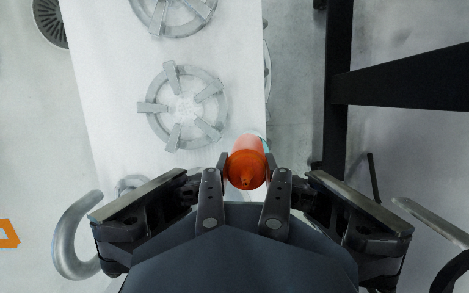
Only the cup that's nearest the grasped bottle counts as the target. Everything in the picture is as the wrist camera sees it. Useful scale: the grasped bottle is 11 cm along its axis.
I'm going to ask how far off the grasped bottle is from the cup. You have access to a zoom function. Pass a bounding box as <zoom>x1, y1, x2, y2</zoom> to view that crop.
<zoom>190, 100, 300, 210</zoom>
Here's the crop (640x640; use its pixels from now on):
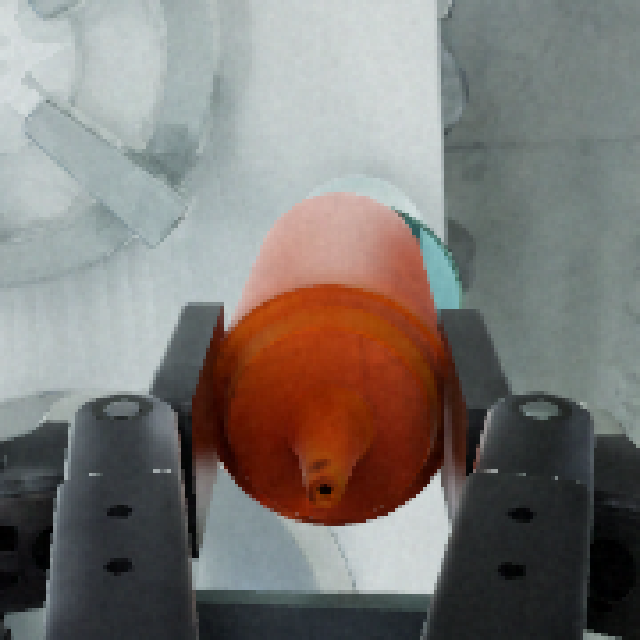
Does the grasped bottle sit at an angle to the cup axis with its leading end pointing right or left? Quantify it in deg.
right, 1°
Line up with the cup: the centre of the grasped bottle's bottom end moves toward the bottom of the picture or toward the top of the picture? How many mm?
down, 13.8 mm
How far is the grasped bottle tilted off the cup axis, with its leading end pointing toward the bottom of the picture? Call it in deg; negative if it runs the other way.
+1
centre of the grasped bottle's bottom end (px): (340, 273)
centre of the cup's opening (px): (359, 305)
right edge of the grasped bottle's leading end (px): (424, 275)
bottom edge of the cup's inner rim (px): (357, 399)
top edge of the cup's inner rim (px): (361, 208)
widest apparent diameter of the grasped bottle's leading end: 167 px
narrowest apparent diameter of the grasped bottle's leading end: 161 px
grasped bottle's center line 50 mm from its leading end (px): (335, 340)
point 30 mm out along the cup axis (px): (362, 343)
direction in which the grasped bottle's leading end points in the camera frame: [0.08, -0.22, 0.97]
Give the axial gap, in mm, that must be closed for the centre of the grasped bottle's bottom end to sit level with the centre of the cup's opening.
Unclear from nearly end-on: roughly 3 to 32 mm. A look from the side would help.
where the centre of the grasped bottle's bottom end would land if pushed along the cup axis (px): (340, 246)
